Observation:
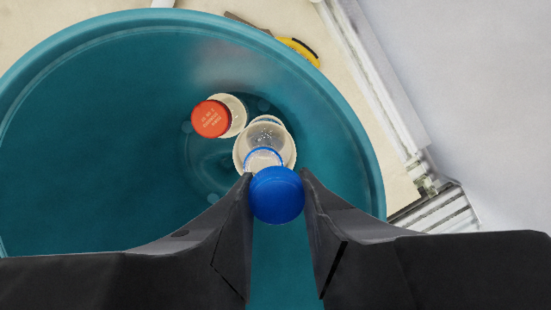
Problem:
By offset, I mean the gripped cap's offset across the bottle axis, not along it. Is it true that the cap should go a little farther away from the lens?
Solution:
No
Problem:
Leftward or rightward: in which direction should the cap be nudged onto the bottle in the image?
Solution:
Leftward
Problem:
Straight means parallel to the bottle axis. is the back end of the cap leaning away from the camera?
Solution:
yes
